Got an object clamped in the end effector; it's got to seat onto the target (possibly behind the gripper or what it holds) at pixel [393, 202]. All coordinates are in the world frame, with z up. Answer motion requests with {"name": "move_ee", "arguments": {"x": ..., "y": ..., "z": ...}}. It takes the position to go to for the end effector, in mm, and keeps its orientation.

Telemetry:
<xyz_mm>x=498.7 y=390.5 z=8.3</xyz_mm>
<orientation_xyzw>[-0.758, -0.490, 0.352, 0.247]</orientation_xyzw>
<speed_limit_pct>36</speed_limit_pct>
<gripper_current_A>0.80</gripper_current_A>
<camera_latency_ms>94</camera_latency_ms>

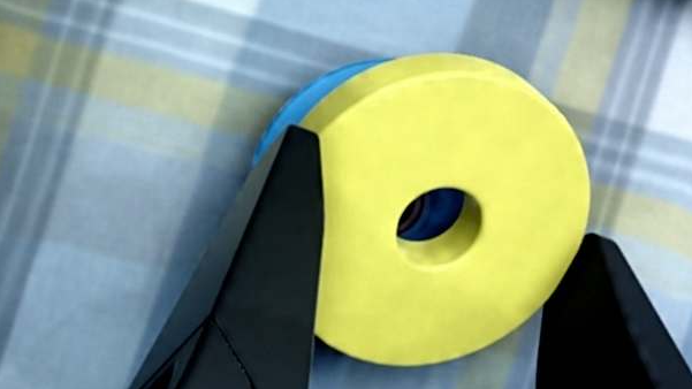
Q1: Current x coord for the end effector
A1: 498.7 mm
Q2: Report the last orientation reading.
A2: [-0.758, -0.490, 0.352, 0.247]
